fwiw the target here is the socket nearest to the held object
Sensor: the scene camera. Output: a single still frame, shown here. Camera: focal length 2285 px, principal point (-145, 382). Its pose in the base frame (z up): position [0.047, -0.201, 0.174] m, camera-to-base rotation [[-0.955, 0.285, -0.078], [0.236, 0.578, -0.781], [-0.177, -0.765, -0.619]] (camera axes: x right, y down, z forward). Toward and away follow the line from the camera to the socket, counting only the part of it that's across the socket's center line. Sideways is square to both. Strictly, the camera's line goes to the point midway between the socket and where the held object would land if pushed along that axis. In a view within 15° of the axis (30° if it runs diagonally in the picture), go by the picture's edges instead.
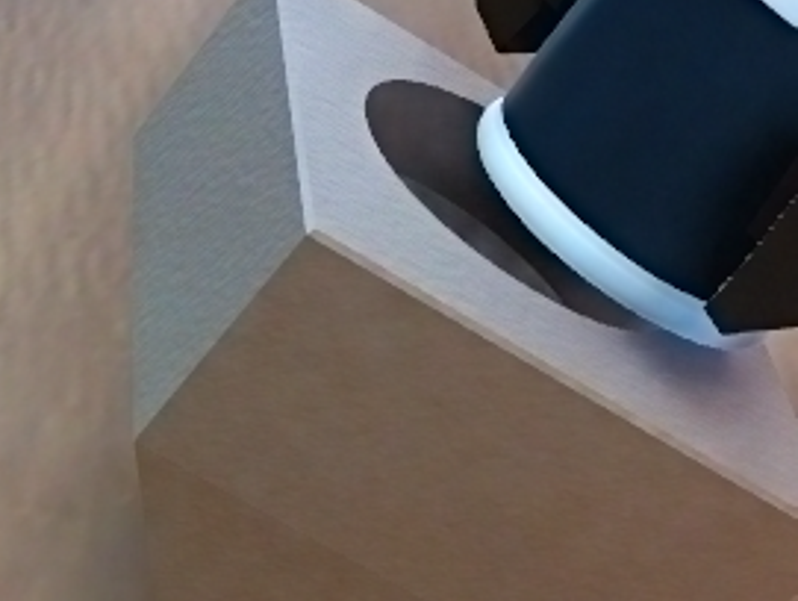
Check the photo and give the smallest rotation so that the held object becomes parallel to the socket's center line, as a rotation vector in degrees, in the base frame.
[0, 0, 0]
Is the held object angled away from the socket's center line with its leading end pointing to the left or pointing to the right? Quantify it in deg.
0°
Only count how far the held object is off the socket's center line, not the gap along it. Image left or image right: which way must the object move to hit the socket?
Image left
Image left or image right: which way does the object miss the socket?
Image right
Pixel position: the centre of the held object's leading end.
(612, 231)
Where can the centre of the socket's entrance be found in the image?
(517, 199)
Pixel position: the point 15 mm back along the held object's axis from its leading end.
(727, 109)
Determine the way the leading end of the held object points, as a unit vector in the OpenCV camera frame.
[-0.50, 0.69, 0.52]
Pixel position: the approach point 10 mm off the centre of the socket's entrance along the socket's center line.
(590, 118)
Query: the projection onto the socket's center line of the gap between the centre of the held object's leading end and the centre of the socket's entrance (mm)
3
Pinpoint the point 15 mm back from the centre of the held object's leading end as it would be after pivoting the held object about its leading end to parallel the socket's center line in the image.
(727, 108)
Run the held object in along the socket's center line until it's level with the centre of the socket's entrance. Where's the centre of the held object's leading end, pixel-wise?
(593, 251)
